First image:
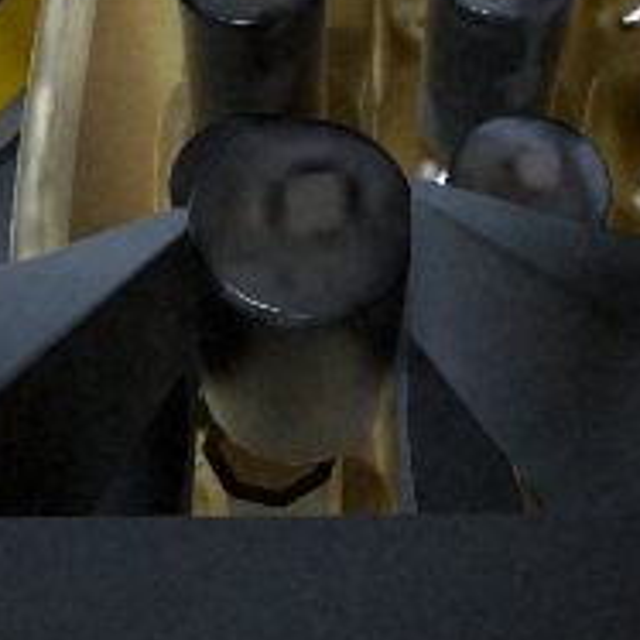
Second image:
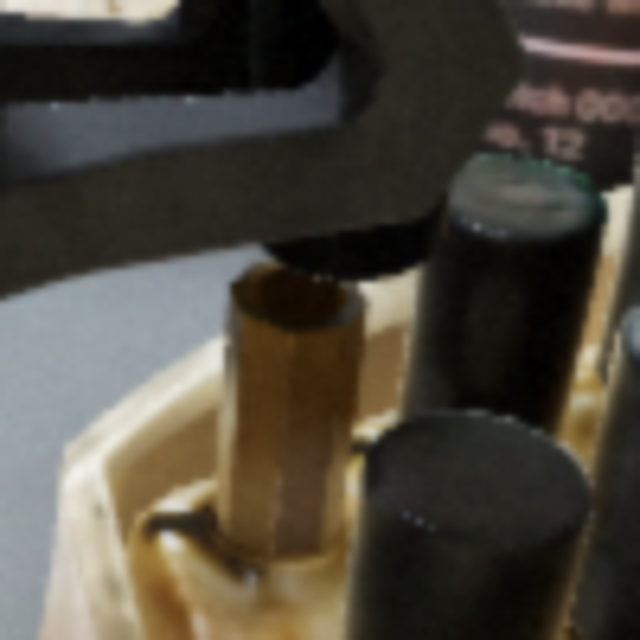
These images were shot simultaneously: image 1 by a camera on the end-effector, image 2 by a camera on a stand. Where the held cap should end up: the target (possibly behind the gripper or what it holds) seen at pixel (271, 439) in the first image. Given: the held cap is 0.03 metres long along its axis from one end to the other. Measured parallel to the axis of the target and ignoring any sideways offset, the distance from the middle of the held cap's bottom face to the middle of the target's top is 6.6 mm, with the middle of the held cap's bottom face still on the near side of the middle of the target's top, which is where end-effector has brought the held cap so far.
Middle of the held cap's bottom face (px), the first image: (297, 372)
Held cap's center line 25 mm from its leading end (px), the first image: (302, 242)
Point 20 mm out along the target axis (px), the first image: (265, 329)
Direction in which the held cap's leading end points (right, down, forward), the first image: [-0.06, 0.58, 0.81]
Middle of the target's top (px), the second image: (297, 293)
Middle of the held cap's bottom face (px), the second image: (348, 232)
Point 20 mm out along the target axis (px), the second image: (317, 85)
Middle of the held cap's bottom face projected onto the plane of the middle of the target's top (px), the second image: (340, 299)
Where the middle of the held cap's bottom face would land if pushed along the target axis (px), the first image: (298, 407)
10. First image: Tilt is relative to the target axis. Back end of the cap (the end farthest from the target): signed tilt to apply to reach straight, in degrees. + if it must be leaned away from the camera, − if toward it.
5°
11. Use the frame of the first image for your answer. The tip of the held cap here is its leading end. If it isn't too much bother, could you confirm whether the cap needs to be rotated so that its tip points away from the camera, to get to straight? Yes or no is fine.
No
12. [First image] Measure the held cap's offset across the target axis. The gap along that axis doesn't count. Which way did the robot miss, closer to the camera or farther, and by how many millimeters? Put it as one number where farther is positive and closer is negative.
+2.8 mm
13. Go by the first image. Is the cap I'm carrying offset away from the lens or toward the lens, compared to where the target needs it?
It's offset away from the lens.
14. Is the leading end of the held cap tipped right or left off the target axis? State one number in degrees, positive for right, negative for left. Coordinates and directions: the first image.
-1
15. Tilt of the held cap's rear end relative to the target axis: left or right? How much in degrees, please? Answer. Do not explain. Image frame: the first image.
Right, 1 degree
